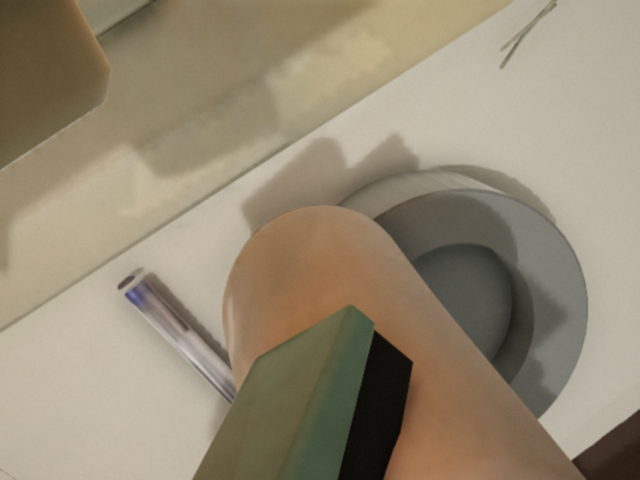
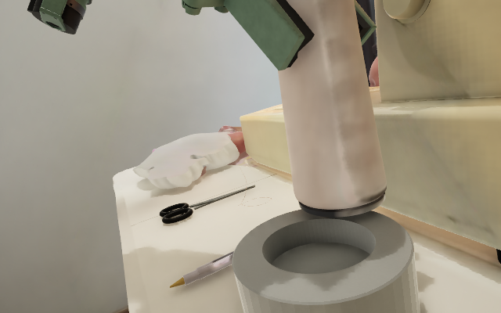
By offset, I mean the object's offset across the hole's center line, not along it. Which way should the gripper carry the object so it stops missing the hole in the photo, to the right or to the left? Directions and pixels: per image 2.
It should carry it to the left.
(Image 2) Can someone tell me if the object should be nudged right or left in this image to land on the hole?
It should be nudged left.
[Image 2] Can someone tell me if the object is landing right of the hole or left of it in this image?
It's landing right of it.
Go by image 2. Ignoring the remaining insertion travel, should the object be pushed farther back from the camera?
No.
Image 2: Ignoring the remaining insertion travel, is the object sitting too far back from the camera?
Yes.
